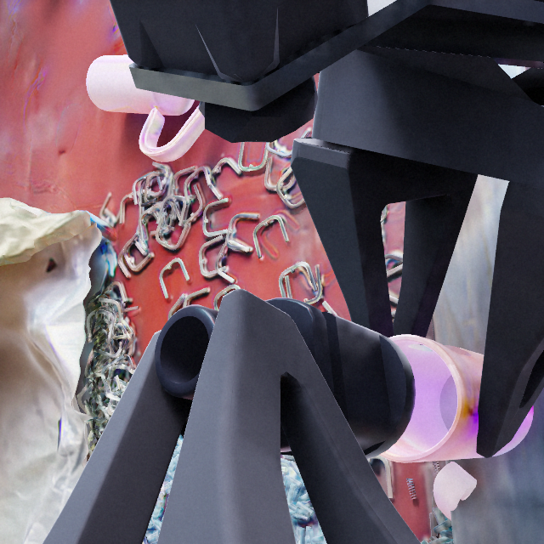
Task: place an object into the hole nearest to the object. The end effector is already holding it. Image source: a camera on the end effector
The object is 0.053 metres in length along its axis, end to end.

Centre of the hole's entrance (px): (401, 397)
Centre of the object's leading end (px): (358, 393)
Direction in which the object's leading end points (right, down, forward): [0.61, 0.27, 0.75]
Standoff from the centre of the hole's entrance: 26 mm
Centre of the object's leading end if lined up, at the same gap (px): (349, 391)
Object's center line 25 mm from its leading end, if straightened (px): (291, 386)
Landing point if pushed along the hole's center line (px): (410, 399)

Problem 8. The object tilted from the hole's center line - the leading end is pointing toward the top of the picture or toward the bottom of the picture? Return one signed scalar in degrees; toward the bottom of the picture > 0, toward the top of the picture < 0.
+4.2

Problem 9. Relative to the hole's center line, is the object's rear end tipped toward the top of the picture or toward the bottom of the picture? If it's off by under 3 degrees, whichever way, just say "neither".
Up

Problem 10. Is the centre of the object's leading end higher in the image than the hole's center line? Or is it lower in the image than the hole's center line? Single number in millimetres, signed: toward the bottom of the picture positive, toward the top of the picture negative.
0

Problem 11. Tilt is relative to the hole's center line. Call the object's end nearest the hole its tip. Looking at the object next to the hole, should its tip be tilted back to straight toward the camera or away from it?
Its tip should be tilted back away from the camera.

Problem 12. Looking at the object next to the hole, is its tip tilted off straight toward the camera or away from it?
Its tip is tilted off toward the camera.

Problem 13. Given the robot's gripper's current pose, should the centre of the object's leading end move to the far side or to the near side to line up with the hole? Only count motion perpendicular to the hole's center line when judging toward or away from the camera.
Far side

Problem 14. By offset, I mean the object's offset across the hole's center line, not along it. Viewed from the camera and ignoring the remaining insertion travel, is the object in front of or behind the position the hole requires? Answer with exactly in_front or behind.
in_front
